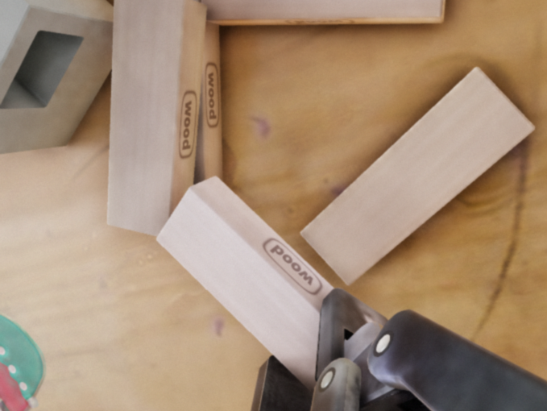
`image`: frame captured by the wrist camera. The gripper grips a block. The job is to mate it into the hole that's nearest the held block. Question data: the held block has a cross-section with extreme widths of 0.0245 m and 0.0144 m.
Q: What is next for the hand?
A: Twist the block 8.9° clockwise, as seen from its rear end. Then push it straight in.
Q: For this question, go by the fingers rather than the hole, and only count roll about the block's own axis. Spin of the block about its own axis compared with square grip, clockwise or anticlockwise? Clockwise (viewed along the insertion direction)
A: Anticlockwise
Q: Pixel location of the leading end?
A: [185, 207]
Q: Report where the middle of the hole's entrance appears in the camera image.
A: [42, 72]
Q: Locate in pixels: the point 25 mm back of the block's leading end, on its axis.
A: [241, 261]
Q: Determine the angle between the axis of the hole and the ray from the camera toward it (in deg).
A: 56.8
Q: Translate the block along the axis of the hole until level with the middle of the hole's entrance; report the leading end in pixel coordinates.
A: [42, 73]
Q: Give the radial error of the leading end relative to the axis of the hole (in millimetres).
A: 1
